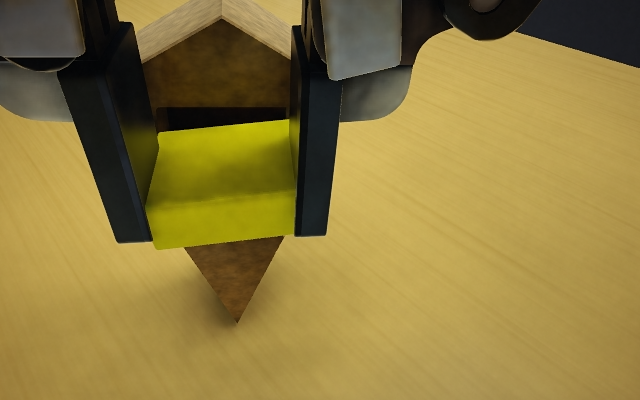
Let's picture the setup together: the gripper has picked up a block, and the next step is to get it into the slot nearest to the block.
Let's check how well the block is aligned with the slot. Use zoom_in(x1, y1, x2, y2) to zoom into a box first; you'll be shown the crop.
zoom_in(100, 50, 330, 280)
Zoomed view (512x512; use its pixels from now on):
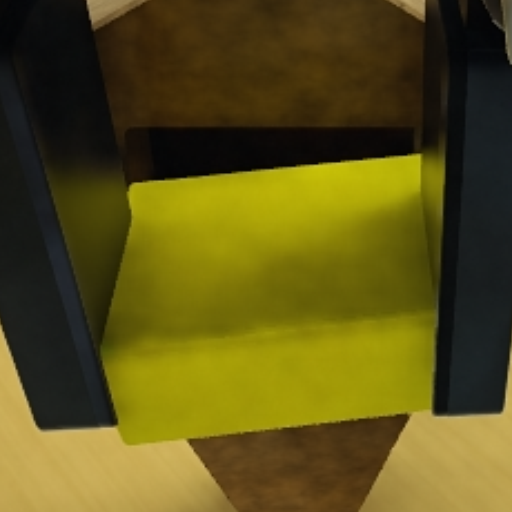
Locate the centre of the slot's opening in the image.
x=284, y=183
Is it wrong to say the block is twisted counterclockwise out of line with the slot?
No
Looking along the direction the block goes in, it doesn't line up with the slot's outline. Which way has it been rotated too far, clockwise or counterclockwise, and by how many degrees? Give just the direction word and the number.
counterclockwise 7
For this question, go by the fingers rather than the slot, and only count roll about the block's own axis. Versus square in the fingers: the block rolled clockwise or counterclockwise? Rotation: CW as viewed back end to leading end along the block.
counterclockwise
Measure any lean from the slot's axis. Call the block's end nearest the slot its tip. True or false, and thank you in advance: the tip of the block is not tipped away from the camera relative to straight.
True
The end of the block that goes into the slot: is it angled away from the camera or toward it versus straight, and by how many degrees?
Toward the camera, 4°
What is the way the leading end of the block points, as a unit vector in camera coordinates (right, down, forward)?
[-0.13, -0.66, 0.74]
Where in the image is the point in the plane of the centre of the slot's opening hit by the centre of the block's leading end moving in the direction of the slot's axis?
x=289, y=190
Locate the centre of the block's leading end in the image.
x=289, y=213
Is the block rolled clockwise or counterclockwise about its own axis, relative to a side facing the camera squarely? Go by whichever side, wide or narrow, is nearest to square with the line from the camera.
counterclockwise
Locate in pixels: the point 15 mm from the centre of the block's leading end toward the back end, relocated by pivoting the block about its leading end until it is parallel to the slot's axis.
x=291, y=289
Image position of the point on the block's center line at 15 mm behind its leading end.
x=286, y=299
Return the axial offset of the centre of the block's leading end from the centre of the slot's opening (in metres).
0.005 m
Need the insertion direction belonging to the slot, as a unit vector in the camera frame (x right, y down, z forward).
[-0.17, -0.60, 0.78]
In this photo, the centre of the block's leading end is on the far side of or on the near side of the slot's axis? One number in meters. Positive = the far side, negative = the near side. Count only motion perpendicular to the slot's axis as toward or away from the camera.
+0.001
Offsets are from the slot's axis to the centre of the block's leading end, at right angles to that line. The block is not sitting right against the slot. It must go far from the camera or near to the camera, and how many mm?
Near to the camera, by 1 mm.
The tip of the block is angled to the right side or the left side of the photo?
It is angled to the right side.
